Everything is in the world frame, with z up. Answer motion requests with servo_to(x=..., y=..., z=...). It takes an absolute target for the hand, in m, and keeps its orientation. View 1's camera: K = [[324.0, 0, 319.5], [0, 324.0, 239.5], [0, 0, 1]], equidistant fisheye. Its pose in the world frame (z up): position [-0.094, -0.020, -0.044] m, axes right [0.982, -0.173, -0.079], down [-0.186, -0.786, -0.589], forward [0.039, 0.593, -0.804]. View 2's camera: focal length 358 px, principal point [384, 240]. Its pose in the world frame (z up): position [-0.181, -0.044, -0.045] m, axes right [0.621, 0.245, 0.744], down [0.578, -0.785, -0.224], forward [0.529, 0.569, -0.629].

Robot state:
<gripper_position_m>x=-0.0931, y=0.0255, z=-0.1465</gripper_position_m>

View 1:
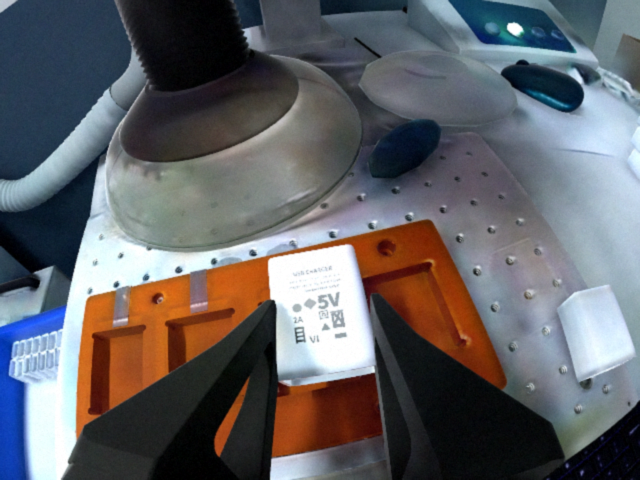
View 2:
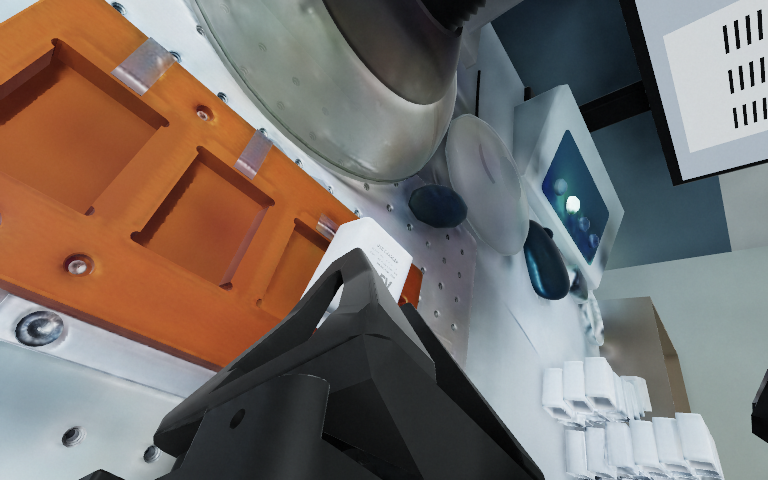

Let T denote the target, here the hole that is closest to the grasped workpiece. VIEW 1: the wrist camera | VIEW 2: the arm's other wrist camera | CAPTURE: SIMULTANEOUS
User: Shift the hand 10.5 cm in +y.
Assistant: servo_to(x=-0.0931, y=0.1305, z=-0.1465)
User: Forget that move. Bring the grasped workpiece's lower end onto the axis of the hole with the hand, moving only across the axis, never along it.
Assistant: servo_to(x=-0.1024, y=0.0261, z=-0.1465)
